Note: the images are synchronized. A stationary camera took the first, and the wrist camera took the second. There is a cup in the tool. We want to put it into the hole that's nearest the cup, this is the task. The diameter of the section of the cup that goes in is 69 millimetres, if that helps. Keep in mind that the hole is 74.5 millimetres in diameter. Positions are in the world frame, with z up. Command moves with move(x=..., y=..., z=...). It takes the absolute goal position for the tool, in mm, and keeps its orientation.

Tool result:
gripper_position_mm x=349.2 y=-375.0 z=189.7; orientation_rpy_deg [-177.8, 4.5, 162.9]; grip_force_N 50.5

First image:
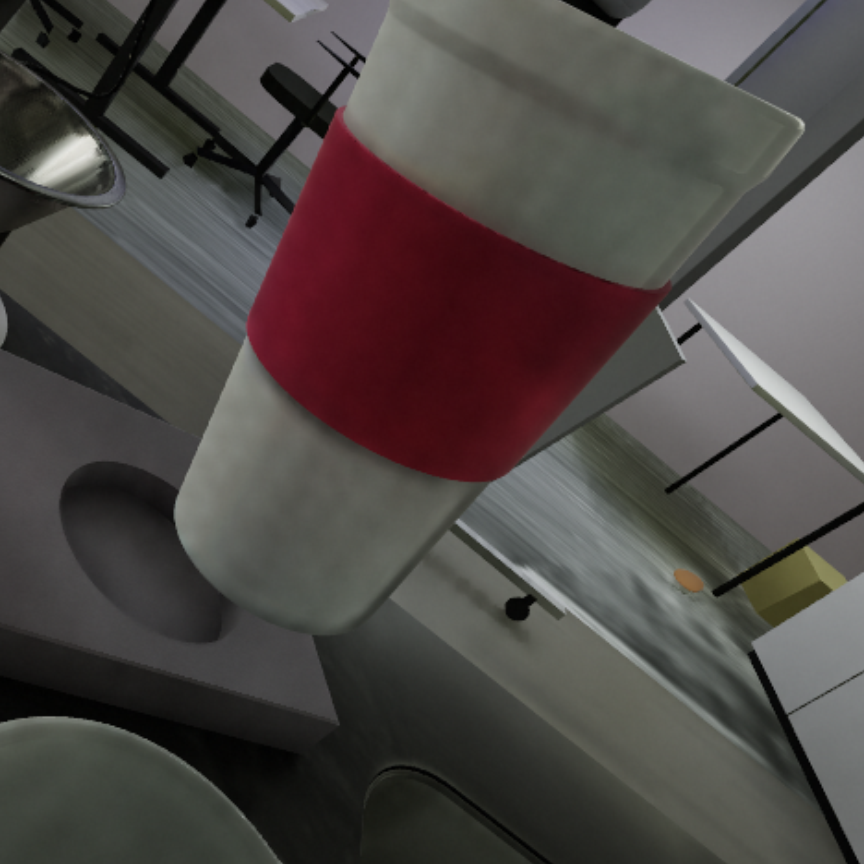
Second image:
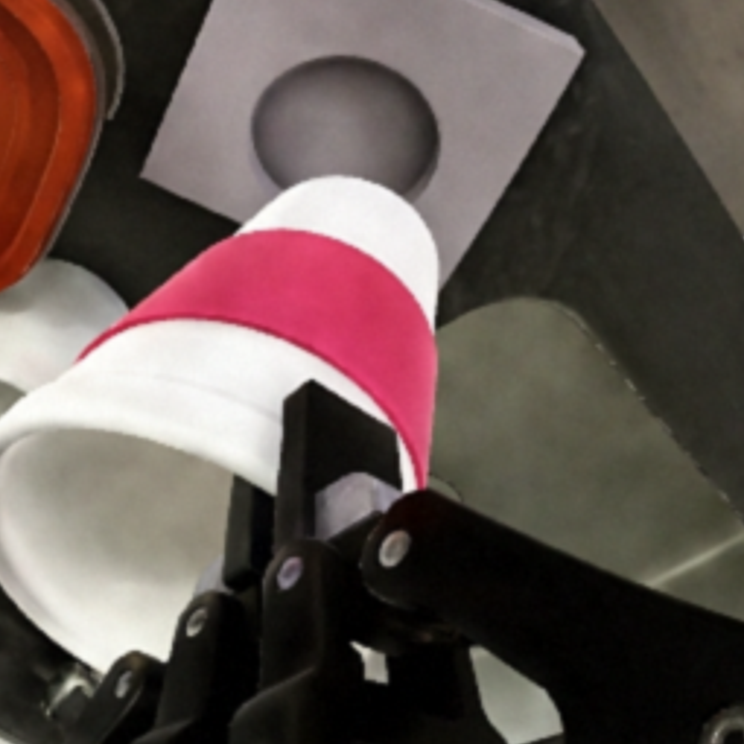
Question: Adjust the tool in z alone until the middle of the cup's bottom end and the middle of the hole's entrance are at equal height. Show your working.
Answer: Now at x=349.2 y=-375.0 z=189.7
Move by x=0.0 y=0.0 z=-36.7
x: 349.2 + 0.0 = 349.2
y: -375.0 + 0.0 = -375.0
z: 189.7 - 36.7 = 153.0
Answer: move(x=349.2, y=-375.0, z=153.0)

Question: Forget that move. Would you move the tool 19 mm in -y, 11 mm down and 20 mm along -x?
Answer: move(x=329.2, y=-394.0, z=178.7)
